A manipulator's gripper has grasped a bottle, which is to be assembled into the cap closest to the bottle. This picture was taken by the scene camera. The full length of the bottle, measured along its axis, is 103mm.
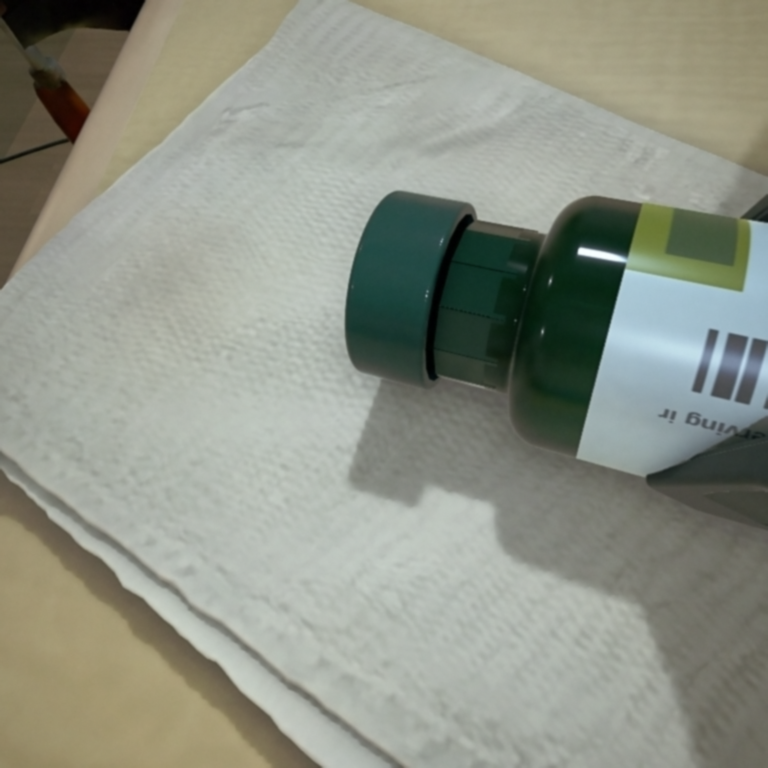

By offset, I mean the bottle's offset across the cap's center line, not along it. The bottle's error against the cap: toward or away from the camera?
Away
